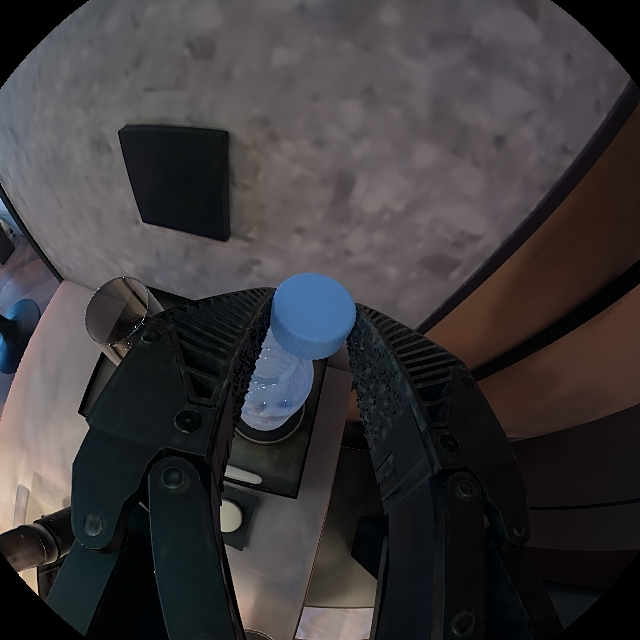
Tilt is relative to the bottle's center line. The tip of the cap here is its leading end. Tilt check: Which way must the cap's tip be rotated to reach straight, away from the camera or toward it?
The tip must be rotated 5° away from the camera.
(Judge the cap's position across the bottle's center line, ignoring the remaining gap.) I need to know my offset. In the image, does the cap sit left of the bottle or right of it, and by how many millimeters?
Right of it, 15 mm
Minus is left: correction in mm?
-15 mm
